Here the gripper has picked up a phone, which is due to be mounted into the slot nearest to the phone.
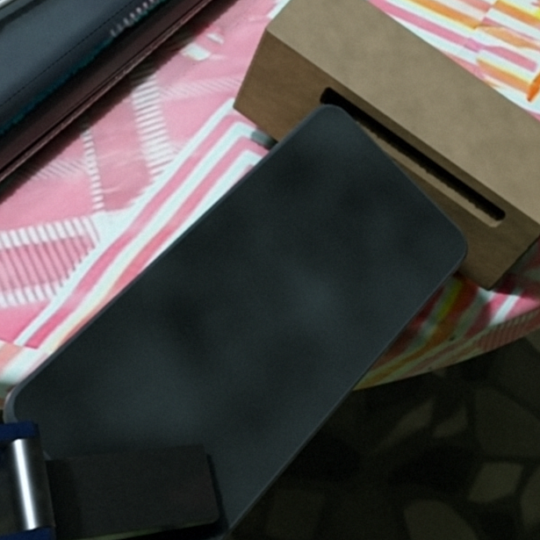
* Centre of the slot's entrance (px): (410, 157)
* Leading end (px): (399, 172)
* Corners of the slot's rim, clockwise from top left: (326, 84), (508, 214), (495, 229), (317, 102)
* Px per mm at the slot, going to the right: 2.8
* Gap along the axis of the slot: 8.3 mm
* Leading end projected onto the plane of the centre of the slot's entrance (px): (410, 157)
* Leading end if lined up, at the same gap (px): (399, 172)
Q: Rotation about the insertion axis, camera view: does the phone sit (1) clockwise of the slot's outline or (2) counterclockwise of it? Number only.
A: 1
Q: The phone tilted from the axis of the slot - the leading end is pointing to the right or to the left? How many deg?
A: Right, 7°
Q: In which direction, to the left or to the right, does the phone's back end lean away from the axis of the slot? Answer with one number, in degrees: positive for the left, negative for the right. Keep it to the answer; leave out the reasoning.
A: 7
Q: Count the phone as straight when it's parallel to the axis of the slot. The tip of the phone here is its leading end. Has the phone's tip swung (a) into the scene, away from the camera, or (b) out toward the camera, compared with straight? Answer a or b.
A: a
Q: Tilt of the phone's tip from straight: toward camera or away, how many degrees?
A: Away, 2°
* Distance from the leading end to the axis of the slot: 0.0 mm
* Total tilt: 7°
